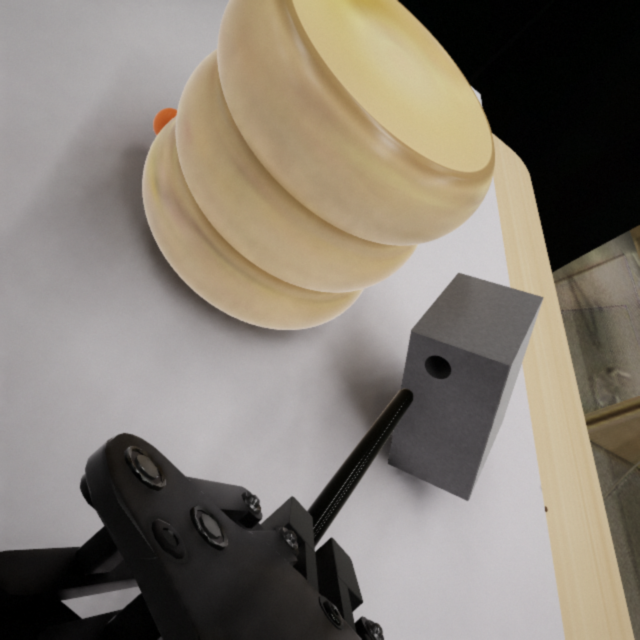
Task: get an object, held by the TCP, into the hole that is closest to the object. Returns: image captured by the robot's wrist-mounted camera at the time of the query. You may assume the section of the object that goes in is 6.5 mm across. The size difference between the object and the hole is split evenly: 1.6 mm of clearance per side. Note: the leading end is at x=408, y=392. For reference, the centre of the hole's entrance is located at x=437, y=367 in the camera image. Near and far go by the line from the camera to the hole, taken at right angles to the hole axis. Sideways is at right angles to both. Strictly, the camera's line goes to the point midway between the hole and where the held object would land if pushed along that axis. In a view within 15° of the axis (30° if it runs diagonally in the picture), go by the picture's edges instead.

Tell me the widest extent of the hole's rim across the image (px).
28 px
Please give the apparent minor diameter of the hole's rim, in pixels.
21 px
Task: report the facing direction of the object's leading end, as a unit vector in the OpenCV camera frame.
[0.51, -0.44, 0.74]
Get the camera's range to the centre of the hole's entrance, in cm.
19.2 cm
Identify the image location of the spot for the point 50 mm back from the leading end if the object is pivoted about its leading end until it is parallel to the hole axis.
x=336, y=494
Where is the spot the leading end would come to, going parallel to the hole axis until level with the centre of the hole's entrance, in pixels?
x=425, y=368
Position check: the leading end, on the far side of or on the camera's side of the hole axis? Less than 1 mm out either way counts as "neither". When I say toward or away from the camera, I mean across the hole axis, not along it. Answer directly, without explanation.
Far side
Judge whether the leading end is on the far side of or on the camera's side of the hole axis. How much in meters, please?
Far side, 0.0037 m
